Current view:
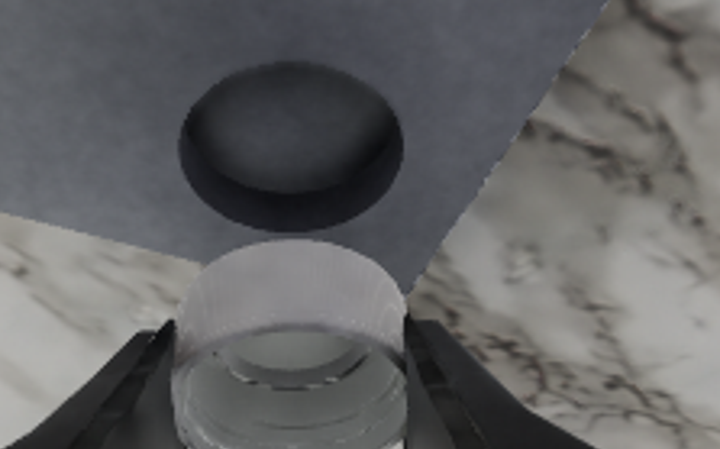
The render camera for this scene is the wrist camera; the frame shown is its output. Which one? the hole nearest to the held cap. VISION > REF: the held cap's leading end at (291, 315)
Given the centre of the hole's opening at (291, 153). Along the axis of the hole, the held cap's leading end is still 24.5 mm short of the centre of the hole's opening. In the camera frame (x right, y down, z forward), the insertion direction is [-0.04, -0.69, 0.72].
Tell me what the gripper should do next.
Shift the held cap 6.8 mm to the near side. Then slide it straight in.

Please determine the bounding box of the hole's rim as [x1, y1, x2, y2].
[179, 62, 403, 232]

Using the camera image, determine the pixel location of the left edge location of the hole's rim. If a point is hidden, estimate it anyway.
(178, 154)

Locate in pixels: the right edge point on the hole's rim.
(403, 151)

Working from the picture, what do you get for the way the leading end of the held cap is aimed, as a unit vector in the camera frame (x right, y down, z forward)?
[-0.05, -0.68, 0.73]

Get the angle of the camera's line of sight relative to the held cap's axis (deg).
48.5

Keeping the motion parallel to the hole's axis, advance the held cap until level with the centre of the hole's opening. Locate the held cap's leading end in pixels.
(289, 188)

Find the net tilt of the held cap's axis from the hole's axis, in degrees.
0.8
